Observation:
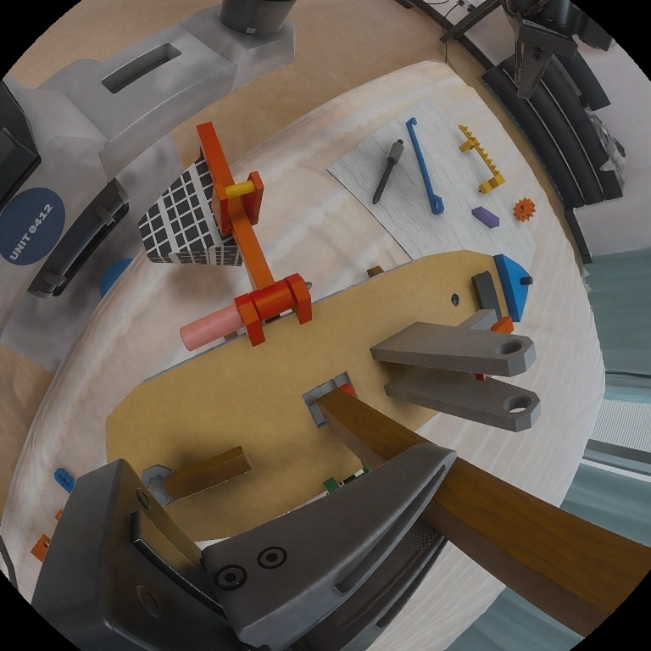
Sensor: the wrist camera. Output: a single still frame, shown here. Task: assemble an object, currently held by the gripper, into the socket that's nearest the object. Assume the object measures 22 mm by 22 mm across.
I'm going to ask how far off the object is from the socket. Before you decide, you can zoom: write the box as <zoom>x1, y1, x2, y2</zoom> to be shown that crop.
<zoom>250, 300, 420, 470</zoom>
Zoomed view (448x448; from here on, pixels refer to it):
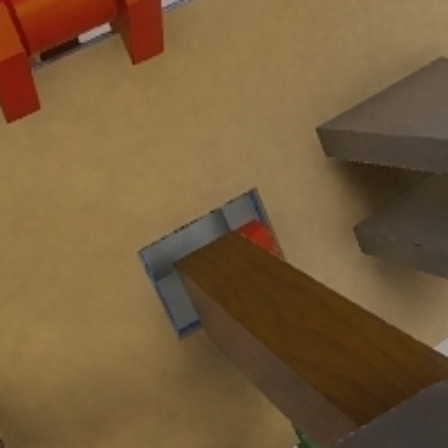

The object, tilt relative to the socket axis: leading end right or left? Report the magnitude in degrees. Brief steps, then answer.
Leading end at (230, 276)
50 mm back along its center line: (340, 359)
If it were straight, that would be at (348, 346)
The difference has a component of 7.7 px left
At about 5.0 px/mm, that's 7.7 / 5.0 = 1.5 mm
Its tail end leans asin(1.5 / 50) = 2° that way, so its leading end points right
Final answer: Right, 2°

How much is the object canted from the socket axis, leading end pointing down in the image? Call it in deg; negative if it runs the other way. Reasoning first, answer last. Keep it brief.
Leading end at (230, 276)
50 mm back along its center line: (340, 359)
If it were straight, that would be at (348, 346)
The difference has a component of 11.8 px down in the image
At about 5.3 px/mm, that's 11.8 / 5.3 = 2.2 mm
Its tail end leans asin(2.2 / 50) = 3° that way, so its leading end points up in the image
Final answer: -3

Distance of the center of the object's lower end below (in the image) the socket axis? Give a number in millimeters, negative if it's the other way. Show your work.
Leading end at (230, 276), socket at (217, 264)
Gap along the axis ≈ 2.7 mm
Pushed straight in, it lands at (225, 273)
Its miss has a component of 10.3 px down in the image
Scale that way ≈ 4.1 px/mm
Offset = 10.3 / 4.1 = 2.5 mm
Final answer: 2.5

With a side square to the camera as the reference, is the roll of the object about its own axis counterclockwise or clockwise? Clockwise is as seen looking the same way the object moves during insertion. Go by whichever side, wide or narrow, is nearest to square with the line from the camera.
Clockwise
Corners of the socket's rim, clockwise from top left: (137, 251), (255, 187), (290, 274), (180, 339)
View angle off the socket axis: 27°
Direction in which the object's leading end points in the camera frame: [-0.34, -0.04, 0.94]
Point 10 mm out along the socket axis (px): (235, 275)
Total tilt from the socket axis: 3°
